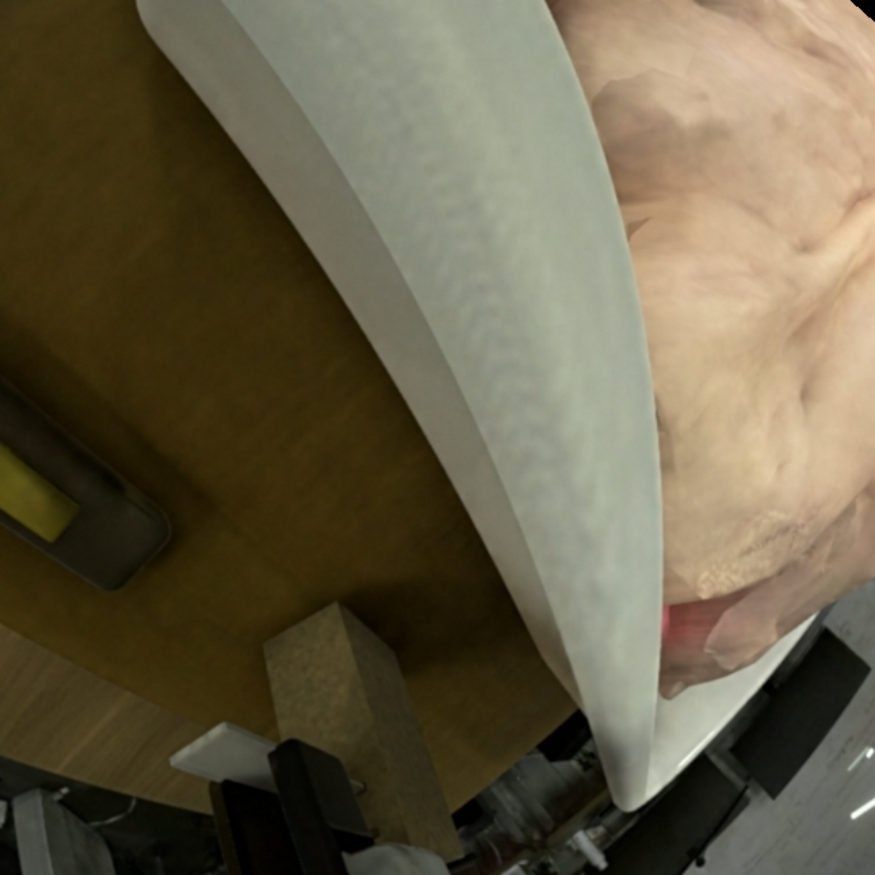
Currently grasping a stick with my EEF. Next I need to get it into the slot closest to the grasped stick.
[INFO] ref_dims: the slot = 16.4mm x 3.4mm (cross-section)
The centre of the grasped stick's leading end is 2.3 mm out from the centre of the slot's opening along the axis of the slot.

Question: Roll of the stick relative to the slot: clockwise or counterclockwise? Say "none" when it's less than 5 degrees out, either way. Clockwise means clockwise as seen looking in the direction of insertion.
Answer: Counterclockwise

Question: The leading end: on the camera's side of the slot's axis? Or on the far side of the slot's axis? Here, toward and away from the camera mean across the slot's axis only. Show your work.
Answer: Leading end at (345, 796), slot at (340, 797)
Gap along the axis ≈ 2.3 mm
Pushed straight in, it lands at (350, 797)
Its miss has a component of 8.9 px towards the camera
Scale that way ≈ 3.18 px/mm
Offset = 8.9 / 3.18 = 2.8 mm
Answer: Camera's side

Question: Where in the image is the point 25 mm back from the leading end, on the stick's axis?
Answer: (291, 778)

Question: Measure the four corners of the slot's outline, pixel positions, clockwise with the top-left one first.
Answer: (314, 802), (365, 781), (368, 792), (317, 813)

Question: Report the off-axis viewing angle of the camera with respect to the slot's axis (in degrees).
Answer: 31

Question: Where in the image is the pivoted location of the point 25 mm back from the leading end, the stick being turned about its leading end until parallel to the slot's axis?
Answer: (291, 778)
